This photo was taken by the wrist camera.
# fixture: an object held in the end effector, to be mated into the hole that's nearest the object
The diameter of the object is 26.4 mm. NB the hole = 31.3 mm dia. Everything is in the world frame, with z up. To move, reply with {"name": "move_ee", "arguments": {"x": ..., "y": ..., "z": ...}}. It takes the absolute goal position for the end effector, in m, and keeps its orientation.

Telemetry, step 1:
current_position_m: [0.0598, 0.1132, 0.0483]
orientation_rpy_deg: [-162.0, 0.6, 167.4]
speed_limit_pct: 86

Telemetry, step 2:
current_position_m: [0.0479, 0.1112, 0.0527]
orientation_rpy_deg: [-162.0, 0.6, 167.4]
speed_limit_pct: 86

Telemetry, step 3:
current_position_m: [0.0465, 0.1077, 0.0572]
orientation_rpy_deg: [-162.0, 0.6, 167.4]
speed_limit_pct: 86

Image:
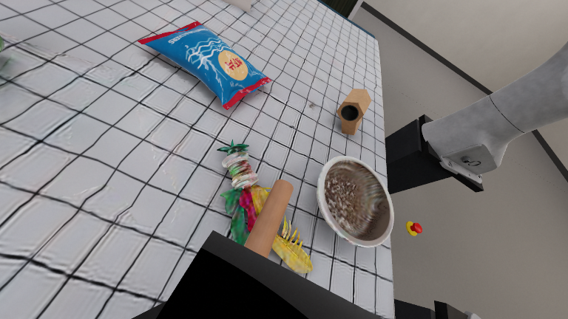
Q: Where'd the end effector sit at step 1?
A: [0.0598, 0.1132, 0.0483]

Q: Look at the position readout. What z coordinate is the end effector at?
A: 0.0572
